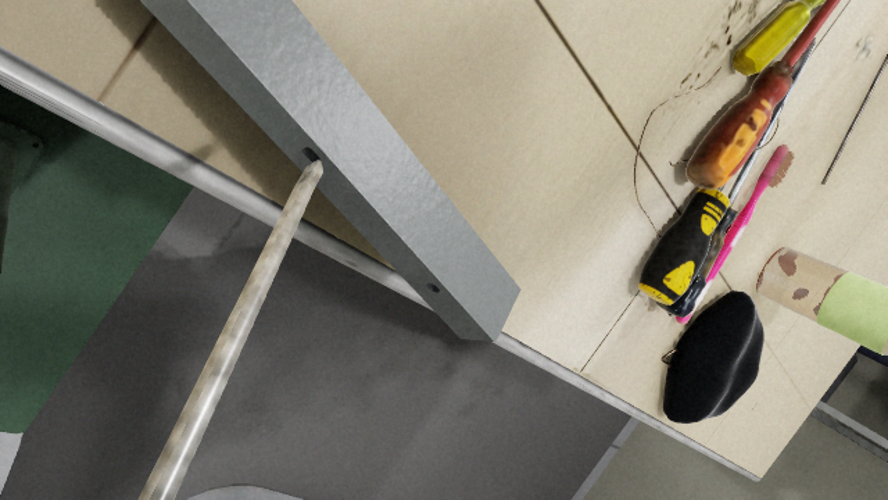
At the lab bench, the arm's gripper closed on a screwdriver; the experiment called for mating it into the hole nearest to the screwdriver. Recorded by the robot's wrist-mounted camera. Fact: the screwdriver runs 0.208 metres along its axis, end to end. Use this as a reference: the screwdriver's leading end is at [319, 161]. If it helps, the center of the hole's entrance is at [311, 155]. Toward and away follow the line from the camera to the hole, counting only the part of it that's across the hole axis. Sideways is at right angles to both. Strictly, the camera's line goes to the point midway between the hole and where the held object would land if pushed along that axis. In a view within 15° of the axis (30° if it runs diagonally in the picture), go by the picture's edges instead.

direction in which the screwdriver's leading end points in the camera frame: [0.11, -0.70, 0.71]
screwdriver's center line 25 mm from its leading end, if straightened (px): [272, 216]

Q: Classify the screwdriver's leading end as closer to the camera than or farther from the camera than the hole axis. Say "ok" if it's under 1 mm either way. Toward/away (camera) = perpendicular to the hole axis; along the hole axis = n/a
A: closer

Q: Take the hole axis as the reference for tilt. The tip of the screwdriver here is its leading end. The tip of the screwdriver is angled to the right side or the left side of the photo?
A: It is angled to the left side.

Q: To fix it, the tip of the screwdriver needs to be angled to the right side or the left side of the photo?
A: It needs to be angled to the right side.
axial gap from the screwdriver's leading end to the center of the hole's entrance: 5 mm
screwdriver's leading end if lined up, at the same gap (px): [303, 164]

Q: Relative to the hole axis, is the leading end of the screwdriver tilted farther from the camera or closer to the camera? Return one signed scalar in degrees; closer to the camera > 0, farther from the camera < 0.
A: -22
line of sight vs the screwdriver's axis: 40 degrees
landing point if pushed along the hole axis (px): [327, 151]
